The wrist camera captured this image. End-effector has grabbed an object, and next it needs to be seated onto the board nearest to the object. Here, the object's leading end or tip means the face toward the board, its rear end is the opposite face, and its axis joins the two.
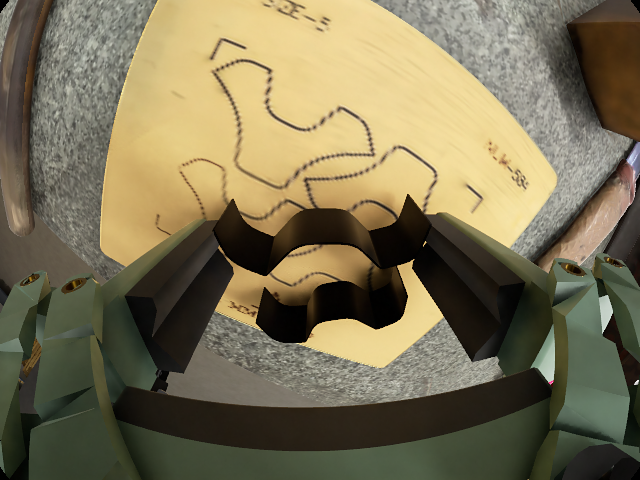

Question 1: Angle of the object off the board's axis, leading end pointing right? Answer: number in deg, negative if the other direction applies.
-2
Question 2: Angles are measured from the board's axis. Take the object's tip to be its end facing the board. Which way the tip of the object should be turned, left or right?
It should be turned to the right.
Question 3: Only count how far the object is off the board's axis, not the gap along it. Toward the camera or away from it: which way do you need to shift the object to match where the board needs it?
Away
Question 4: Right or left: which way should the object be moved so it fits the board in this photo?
left
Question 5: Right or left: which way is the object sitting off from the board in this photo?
right
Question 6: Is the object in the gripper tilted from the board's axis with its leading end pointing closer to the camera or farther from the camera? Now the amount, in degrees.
Closer, 1°
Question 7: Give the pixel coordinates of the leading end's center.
(321, 216)
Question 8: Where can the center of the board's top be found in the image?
(315, 209)
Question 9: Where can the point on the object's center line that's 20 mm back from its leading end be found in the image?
(323, 244)
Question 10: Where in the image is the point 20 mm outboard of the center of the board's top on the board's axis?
(314, 233)
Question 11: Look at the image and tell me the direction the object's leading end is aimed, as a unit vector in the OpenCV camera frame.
[-0.02, -0.53, 0.85]
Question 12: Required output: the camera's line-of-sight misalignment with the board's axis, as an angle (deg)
25°
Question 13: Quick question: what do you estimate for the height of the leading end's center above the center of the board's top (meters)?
0.008 m
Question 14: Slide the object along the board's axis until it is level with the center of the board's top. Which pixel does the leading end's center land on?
(321, 207)
